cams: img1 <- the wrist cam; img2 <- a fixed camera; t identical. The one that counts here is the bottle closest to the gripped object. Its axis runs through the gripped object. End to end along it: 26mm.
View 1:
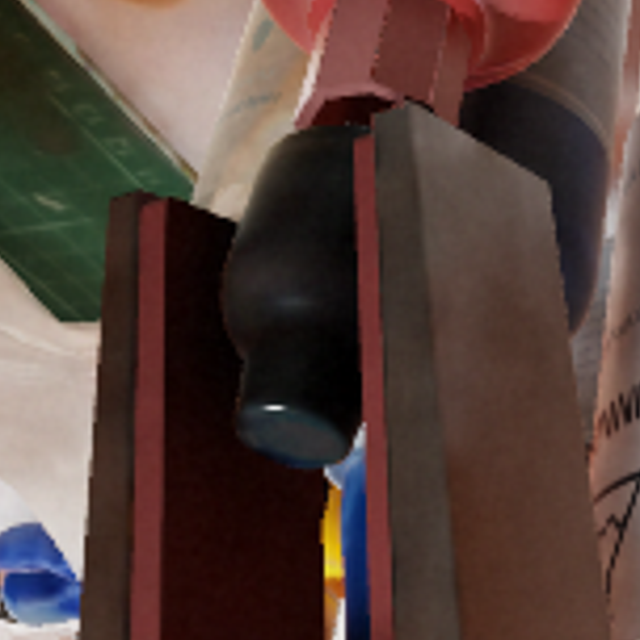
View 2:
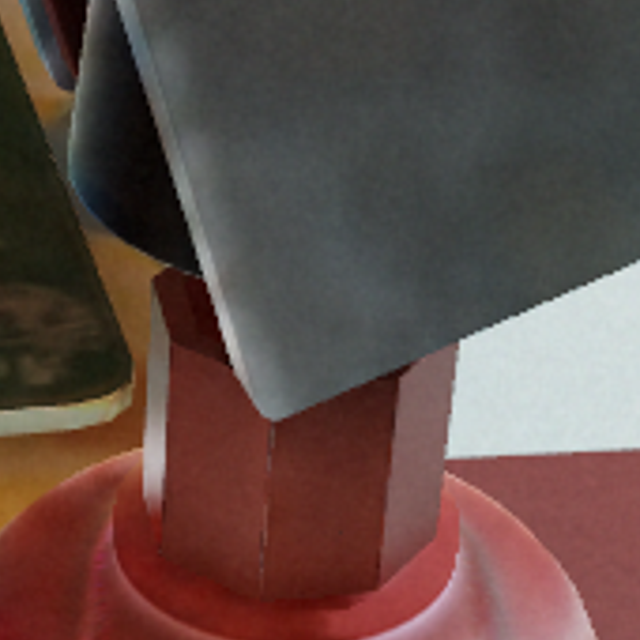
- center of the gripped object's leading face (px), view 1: (360, 194)
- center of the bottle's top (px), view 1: (372, 133)
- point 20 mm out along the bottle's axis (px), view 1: (328, 319)
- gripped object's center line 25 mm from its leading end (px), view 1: (298, 428)
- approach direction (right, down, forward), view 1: [0.19, -0.82, 0.54]
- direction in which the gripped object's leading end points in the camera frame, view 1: [0.20, -0.76, 0.61]
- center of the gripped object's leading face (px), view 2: (275, 192)
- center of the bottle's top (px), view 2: (306, 302)
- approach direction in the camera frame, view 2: [-0.12, 0.85, 0.52]
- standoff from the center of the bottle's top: 5.5 mm
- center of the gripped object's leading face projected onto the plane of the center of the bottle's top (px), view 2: (267, 295)
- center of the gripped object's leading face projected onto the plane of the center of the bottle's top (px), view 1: (371, 146)
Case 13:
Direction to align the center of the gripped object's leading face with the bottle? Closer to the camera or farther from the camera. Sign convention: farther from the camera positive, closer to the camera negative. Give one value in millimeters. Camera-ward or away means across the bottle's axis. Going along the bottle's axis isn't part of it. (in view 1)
-1.9
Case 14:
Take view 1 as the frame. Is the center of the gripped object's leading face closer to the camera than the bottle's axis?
no
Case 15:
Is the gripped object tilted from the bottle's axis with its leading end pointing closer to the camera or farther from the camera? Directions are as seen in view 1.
farther
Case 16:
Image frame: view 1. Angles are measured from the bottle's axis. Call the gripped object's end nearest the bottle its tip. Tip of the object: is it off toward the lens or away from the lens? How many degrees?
Away from the lens, 4.9°
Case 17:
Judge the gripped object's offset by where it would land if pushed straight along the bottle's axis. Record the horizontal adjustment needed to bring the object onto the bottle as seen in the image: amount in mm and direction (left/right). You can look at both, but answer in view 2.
1.8 mm right
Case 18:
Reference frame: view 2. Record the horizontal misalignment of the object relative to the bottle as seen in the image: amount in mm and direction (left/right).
1.8 mm left
